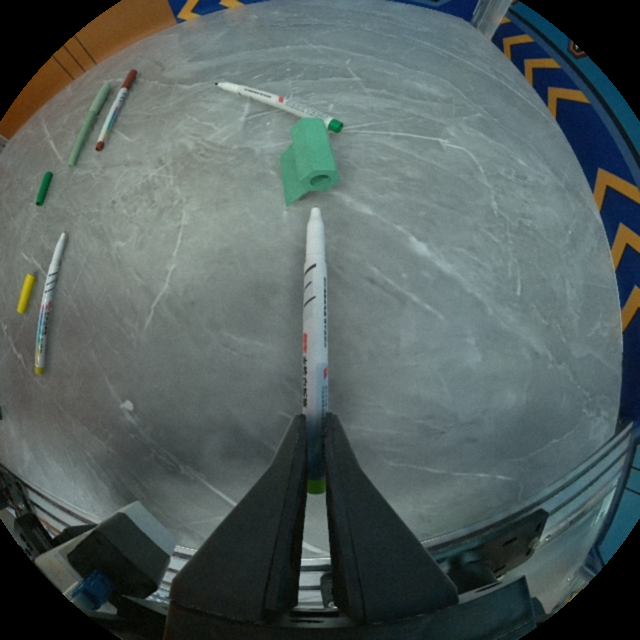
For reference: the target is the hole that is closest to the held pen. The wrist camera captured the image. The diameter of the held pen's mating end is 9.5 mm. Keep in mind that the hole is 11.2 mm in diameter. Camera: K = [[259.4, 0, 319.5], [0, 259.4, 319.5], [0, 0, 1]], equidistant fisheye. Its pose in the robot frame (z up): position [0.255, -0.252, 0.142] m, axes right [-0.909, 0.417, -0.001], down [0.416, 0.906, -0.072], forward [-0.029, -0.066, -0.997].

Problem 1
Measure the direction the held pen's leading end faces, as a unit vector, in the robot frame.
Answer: [-0.41, -0.90, -0.13]

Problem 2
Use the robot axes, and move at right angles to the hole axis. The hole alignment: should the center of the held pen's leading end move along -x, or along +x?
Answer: -x

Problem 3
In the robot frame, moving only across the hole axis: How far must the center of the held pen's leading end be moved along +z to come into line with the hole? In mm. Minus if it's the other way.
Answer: -0.9

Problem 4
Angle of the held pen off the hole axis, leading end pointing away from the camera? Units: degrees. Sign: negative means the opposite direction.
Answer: 8

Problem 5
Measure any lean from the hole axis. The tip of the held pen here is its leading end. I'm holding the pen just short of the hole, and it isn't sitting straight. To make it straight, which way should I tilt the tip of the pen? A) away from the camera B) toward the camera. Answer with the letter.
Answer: B

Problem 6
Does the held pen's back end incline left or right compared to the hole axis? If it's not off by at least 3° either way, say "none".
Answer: left

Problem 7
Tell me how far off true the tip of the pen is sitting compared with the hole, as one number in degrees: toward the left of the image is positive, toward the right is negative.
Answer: -9°

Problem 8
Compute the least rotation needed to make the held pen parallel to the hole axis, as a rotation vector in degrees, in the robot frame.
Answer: [-7, 2, 9]

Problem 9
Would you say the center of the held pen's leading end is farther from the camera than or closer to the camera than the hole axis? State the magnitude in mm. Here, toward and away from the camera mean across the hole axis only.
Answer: 1.4 mm closer

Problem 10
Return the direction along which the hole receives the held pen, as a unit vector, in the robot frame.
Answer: [-0.26, -0.96, 0.00]
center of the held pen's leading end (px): [315, 206]
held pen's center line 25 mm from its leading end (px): [315, 249]
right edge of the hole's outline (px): [331, 179]
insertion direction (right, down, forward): [-0.16, -0.98, 0.07]
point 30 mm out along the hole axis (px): [330, 230]
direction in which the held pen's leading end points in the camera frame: [0.00, -0.98, 0.20]
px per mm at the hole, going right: 1.9

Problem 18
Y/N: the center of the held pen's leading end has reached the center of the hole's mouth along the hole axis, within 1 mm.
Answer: no
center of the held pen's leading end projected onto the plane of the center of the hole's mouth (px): [311, 181]
